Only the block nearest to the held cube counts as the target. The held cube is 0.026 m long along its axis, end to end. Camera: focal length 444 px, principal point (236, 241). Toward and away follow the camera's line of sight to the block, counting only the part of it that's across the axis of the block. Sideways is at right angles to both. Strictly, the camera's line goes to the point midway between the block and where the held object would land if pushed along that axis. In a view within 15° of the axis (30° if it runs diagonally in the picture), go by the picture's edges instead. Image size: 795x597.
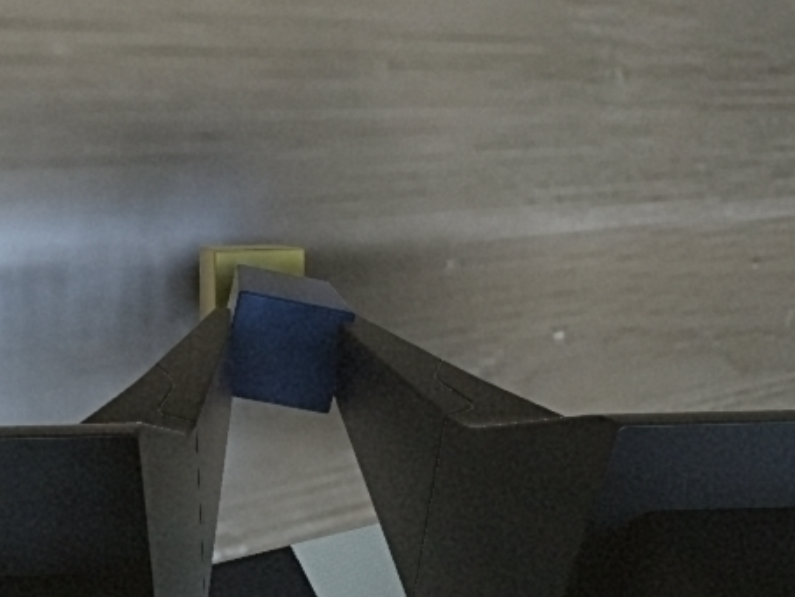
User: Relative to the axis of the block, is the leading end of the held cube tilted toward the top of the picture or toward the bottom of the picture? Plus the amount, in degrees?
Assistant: Up, 14°
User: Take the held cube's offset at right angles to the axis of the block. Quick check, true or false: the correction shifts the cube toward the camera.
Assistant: True
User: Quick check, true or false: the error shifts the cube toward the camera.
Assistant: False
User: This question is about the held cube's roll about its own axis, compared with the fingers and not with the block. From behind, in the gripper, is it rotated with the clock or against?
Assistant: with
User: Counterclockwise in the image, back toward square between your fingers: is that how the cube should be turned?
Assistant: Yes
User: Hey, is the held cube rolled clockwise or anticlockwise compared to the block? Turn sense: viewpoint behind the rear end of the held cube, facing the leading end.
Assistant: Clockwise
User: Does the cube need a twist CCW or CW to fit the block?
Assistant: It needs a 12° twist CCW.
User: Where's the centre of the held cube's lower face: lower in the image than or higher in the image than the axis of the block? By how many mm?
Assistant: Lower, 2.8 mm
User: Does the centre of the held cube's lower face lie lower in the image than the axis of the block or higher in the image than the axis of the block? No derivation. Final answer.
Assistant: Lower
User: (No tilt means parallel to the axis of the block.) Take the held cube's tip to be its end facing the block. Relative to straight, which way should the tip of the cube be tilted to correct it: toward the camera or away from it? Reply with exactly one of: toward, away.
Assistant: toward
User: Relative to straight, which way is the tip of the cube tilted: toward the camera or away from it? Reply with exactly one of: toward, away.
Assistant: away
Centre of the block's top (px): (261, 296)
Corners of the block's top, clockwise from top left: (214, 249), (305, 247), (306, 339), (215, 346)
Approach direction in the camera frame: [-0.24, -0.03, 0.97]
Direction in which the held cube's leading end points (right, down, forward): [-0.02, -0.18, 0.98]
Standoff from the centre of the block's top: 7.7 mm
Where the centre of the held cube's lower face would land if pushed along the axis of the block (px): (264, 309)
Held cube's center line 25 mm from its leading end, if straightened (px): (310, 336)
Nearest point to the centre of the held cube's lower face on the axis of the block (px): (270, 300)
